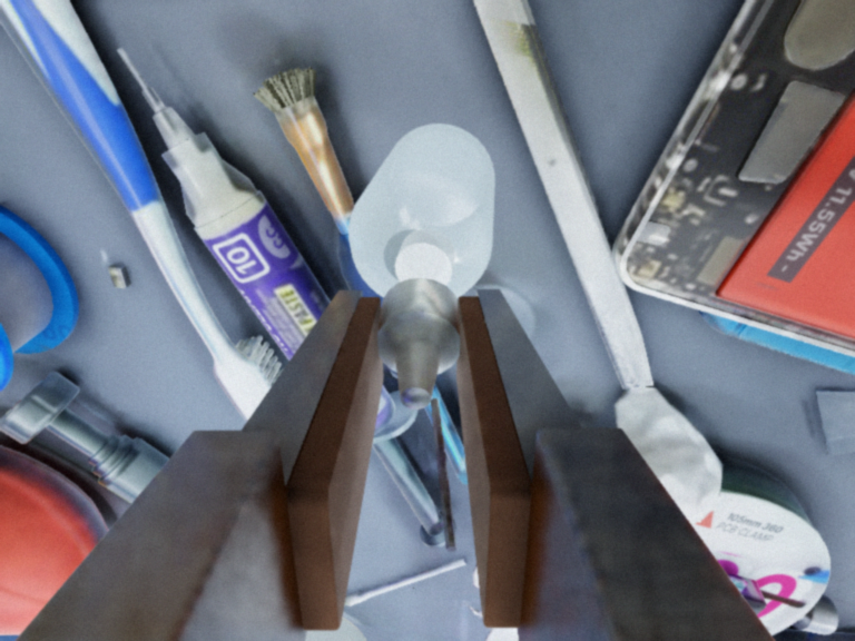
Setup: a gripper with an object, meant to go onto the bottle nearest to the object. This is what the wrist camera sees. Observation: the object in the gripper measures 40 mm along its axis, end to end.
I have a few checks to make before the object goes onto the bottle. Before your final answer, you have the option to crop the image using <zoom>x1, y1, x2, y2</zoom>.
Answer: <zoom>330, 210, 610, 490</zoom>
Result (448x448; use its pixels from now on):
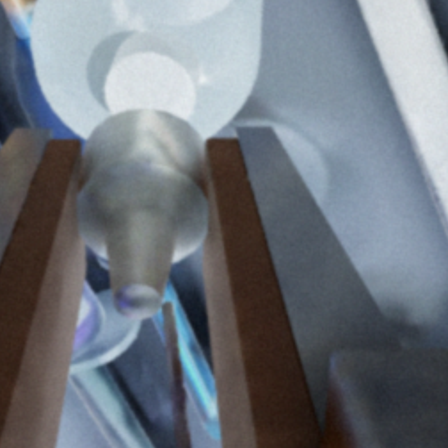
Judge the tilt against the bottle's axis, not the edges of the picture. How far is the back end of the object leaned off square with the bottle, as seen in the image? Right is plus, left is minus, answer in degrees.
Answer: 6°
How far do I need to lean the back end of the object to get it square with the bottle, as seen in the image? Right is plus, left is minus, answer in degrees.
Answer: -6°
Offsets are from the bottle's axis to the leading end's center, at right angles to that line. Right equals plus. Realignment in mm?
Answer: -1 mm
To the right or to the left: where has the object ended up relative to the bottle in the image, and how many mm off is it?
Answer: To the right, 1 mm
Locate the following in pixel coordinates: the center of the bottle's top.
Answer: (150, 94)
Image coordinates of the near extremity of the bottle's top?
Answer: (159, 53)
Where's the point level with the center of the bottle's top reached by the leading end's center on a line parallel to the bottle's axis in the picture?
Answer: (151, 136)
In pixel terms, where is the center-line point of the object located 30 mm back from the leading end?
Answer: (131, 402)
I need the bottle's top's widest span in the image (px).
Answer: 92 px
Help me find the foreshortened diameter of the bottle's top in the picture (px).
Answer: 81 px
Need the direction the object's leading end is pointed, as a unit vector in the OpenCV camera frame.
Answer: [0.02, -0.60, 0.80]
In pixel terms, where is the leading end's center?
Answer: (145, 161)
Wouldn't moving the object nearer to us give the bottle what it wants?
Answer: Yes
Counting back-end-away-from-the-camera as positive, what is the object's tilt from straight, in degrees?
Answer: 3 degrees
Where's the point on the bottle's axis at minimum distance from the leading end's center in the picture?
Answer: (144, 118)
